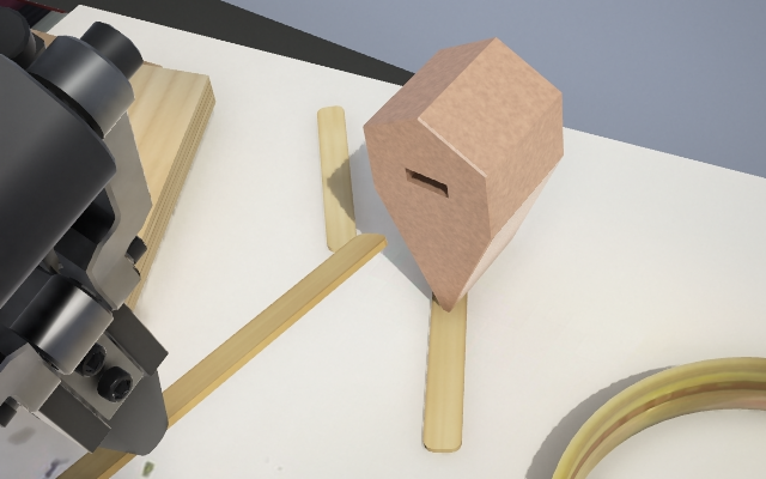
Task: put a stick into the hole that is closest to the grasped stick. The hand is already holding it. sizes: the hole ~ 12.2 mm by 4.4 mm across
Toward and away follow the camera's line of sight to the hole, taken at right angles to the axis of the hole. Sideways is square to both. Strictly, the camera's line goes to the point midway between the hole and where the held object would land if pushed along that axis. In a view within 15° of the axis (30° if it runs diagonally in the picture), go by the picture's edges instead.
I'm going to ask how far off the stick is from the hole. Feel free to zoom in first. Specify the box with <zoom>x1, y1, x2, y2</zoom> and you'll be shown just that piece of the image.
<zoom>290, 110, 520, 340</zoom>
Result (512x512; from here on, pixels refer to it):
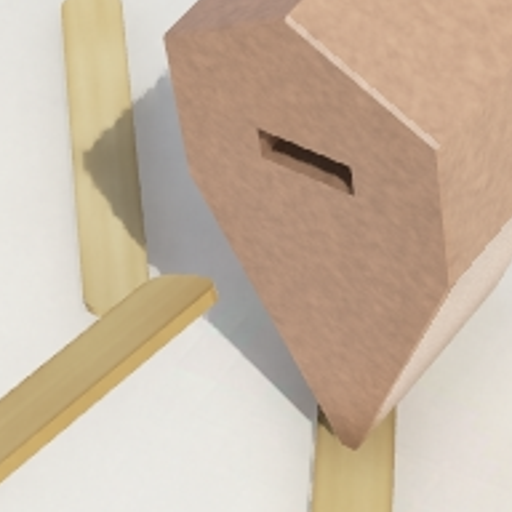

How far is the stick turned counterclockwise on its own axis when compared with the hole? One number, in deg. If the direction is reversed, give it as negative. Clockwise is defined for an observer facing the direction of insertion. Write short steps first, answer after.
Across its leading end, its midline runs from (190, 275) to (194, 288)
Matched to the hole, that would run from (192, 275) to (192, 288)
So it's rolled about 20° counterclockwise
Answer: 20

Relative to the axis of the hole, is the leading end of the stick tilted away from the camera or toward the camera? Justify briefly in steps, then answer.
Leading end at (192, 282)
20 mm back along its center line: (66, 385)
If it were straight, that would be at (72, 411)
The difference has a component of 12.6 px toward the camera
At about 4.37 px/mm, that's 12.6 / 4.37 = 2.9 mm
Its back end leans asin(2.9 / 20) = 8° that way, so its leading end points away from the camera
Answer: away

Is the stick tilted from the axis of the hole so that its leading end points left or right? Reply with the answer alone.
right

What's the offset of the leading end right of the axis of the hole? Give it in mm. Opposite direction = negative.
-0.2

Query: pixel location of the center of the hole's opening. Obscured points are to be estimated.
(305, 162)

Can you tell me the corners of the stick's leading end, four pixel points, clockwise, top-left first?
(159, 272), (221, 278), (226, 292), (163, 285)

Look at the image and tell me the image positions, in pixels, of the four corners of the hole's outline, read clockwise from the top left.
(257, 128), (350, 167), (354, 196), (262, 157)

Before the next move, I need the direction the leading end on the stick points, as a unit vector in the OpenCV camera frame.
[0.61, -0.51, 0.61]

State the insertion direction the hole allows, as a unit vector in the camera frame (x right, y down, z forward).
[0.59, -0.64, 0.49]

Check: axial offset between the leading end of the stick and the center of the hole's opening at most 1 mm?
no

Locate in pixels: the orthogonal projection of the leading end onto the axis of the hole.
(193, 282)

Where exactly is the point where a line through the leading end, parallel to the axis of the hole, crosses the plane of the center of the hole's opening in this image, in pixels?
(304, 161)
